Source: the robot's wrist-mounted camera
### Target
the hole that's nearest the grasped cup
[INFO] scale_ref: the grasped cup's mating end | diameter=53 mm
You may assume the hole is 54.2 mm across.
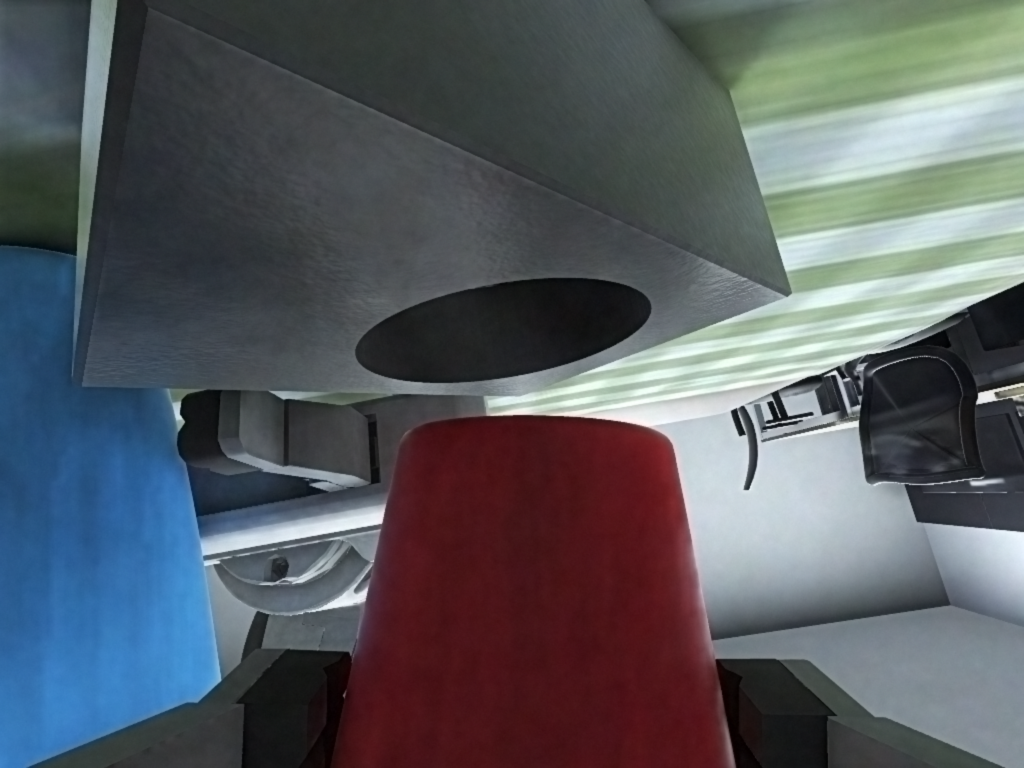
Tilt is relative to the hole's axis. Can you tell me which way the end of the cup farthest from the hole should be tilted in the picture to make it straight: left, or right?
Right
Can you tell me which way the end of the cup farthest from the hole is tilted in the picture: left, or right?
Left
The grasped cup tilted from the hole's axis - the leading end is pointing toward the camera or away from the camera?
away
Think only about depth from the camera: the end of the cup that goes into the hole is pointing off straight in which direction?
Away from the camera
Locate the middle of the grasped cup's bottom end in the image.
[534, 438]
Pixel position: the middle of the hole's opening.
[505, 343]
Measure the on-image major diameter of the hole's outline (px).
300 px
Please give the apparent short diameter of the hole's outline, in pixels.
94 px
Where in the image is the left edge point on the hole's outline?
[364, 367]
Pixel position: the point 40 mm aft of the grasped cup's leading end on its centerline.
[532, 687]
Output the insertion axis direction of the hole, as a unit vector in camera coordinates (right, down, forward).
[-0.16, -0.96, 0.22]
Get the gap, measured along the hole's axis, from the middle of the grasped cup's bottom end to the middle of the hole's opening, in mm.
18.4 mm
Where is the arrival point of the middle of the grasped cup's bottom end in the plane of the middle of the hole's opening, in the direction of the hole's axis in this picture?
[518, 341]
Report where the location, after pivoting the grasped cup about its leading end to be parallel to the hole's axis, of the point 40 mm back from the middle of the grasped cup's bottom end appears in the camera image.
[576, 681]
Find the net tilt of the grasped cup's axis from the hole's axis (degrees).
11 degrees
